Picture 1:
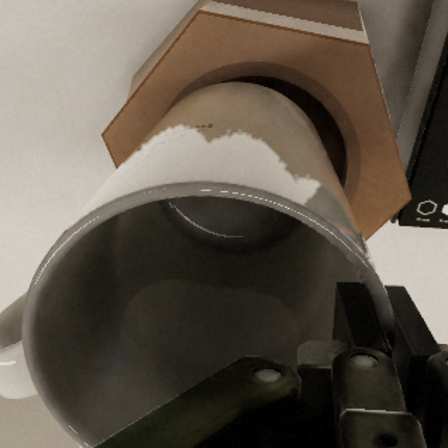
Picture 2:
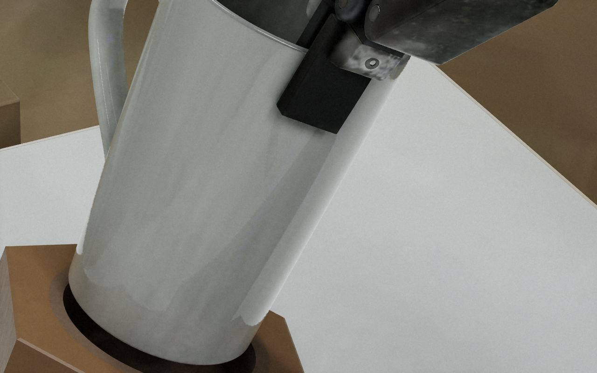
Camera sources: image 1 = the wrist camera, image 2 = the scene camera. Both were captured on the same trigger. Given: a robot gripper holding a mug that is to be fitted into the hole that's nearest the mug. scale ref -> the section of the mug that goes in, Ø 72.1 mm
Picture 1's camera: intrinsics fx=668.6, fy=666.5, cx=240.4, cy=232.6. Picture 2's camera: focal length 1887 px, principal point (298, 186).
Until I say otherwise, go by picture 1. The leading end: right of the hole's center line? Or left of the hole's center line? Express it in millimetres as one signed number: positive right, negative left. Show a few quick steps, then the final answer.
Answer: Leading end at (236, 169), hole at (255, 167)
Gap along the axis ≈ 4.9 mm
Pushed straight in, it lands at (238, 165)
Its miss has a component of 17.0 px left
Scale that way ≈ 2.48 px/mm
Offset = 17.0 / 2.48 = 6.9 mm
So: -6.9

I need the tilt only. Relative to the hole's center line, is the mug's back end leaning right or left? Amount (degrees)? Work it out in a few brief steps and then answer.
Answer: Leading end at (236, 169)
50 mm back along its center line: (228, 220)
If it were straight, that would be at (219, 218)
The difference has a component of 9.4 px right
At about 3.04 px/mm, that's 9.4 / 3.04 = 3.1 mm
Its back end leans asin(3.1 / 50) = 4° that way, so its leading end points left
So: Right, 4 deg
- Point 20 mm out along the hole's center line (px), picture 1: (250, 183)
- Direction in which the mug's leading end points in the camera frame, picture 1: [0.05, -0.42, 0.91]
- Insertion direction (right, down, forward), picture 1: [0.11, -0.41, 0.91]
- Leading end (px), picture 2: (160, 304)
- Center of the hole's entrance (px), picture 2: (160, 326)
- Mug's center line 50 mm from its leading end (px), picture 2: (211, 189)
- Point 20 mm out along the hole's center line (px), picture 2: (180, 279)
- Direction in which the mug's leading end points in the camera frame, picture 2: [-0.39, 0.82, 0.42]
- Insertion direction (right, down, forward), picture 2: [-0.38, 0.85, 0.36]
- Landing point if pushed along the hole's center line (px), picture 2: (155, 316)

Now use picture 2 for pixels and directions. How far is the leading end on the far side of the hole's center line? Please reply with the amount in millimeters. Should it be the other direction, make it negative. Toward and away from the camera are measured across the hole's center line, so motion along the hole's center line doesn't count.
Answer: 6.3

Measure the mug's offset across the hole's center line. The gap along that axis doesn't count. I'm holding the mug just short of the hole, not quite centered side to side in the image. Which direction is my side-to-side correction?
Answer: Rightward.
